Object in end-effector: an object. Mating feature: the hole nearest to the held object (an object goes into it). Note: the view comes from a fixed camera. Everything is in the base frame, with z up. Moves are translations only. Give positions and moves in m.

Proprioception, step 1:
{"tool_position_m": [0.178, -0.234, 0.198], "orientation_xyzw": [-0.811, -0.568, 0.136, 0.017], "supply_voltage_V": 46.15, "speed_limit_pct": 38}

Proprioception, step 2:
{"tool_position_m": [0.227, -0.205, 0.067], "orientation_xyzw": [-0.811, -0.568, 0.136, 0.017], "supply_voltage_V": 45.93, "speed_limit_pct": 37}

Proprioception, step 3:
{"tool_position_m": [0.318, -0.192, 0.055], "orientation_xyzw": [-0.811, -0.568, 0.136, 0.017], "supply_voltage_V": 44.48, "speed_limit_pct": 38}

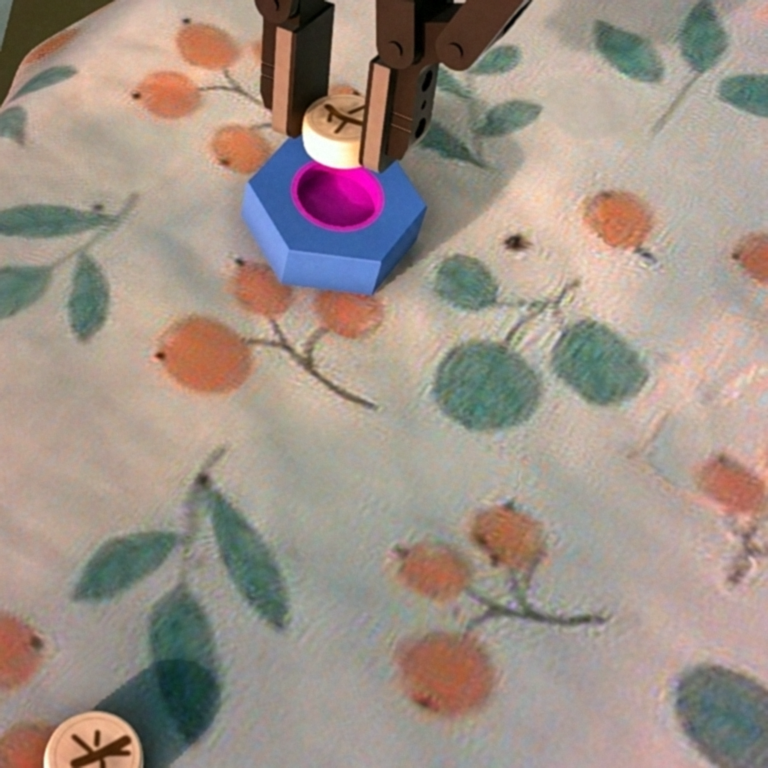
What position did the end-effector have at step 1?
[0.178, -0.234, 0.198]
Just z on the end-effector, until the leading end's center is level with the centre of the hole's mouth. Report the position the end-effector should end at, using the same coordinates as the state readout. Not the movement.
[0.318, -0.192, 0.028]
